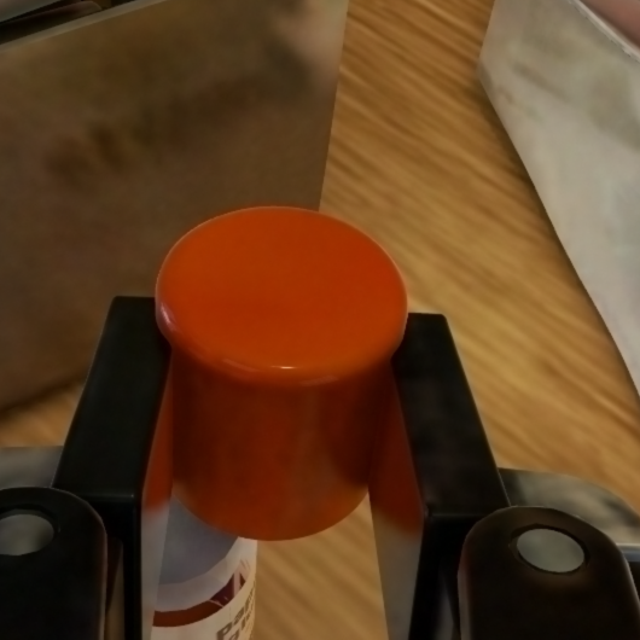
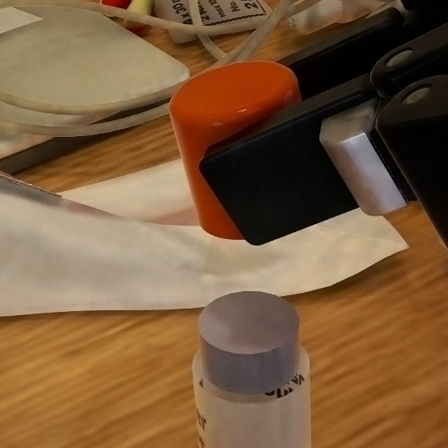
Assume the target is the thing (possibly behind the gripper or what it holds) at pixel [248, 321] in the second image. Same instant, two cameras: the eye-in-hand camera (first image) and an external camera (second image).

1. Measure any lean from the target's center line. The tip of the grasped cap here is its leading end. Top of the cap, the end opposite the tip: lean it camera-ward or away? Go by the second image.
Camera-ward

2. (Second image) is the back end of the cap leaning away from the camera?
yes

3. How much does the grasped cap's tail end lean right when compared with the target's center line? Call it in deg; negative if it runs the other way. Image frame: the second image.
-10

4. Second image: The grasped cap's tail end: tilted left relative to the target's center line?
Yes

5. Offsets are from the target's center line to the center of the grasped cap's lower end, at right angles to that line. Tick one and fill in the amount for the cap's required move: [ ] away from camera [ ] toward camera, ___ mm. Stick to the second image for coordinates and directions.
Toward camera, 12.9 mm

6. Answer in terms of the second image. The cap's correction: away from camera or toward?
Toward the camera.
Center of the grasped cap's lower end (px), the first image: [268, 447]
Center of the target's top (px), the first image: [166, 507]
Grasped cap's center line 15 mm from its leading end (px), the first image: [276, 365]
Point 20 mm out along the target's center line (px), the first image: [158, 440]
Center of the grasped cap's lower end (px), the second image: [260, 206]
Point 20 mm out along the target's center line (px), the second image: [244, 242]
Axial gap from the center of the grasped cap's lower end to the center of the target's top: 20.1 mm
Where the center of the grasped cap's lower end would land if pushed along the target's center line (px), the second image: [263, 284]
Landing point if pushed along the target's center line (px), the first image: [264, 513]

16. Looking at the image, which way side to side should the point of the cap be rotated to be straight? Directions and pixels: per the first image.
Right
